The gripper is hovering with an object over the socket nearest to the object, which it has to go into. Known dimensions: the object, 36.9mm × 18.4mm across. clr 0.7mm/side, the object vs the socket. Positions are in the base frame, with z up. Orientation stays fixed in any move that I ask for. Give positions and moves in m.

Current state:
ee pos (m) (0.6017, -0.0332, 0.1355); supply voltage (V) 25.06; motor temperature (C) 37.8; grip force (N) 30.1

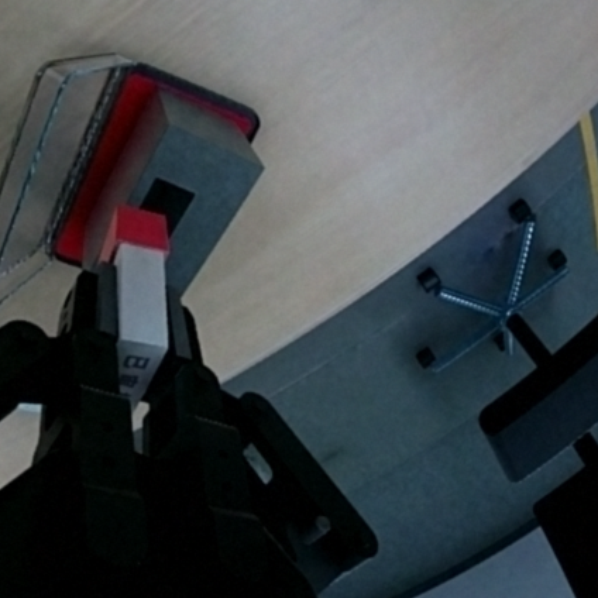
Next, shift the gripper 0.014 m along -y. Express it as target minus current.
(0.0000, -0.0140, 0.0000)
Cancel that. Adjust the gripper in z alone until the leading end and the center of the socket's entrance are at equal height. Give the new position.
(0.6017, -0.0332, 0.1016)
